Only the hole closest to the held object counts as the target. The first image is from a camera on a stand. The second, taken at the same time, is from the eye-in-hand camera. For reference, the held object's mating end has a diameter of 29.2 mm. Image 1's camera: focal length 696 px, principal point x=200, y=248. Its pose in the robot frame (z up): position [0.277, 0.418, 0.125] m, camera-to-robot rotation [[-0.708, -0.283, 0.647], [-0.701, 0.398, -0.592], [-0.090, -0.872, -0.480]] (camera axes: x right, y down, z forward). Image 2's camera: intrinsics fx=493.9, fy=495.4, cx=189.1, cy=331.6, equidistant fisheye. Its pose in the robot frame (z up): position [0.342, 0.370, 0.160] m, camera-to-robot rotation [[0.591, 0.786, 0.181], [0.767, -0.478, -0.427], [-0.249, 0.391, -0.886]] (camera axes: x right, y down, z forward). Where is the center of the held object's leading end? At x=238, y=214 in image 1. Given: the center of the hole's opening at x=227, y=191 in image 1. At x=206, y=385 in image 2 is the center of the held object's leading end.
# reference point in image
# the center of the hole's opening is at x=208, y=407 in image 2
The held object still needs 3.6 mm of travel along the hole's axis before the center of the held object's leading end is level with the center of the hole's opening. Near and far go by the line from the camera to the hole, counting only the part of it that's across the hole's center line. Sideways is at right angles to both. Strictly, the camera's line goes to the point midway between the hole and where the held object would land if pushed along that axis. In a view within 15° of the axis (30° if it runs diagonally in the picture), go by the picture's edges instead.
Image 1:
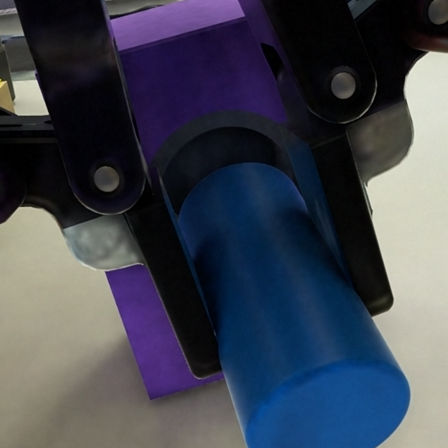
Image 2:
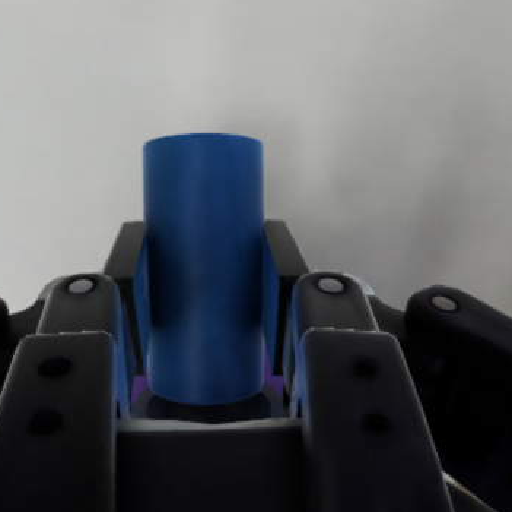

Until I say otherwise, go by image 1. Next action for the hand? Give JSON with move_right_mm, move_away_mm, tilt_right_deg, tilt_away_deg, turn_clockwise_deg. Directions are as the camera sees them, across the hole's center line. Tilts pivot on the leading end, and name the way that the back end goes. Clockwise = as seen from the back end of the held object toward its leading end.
{"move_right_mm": 0.0, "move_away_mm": -4.9, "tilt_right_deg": 2, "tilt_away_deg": -11, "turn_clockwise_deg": 0}
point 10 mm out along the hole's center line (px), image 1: x=236, y=209
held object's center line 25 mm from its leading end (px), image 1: x=269, y=284
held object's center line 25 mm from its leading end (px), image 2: x=205, y=287
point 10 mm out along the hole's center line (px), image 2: x=208, y=372
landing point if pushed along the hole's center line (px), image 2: x=206, y=397
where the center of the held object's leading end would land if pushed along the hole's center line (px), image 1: x=235, y=208
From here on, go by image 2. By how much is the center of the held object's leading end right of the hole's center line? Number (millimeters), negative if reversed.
-0.6
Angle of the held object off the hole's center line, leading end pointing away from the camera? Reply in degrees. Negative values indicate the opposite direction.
-11
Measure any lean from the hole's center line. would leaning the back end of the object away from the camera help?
no
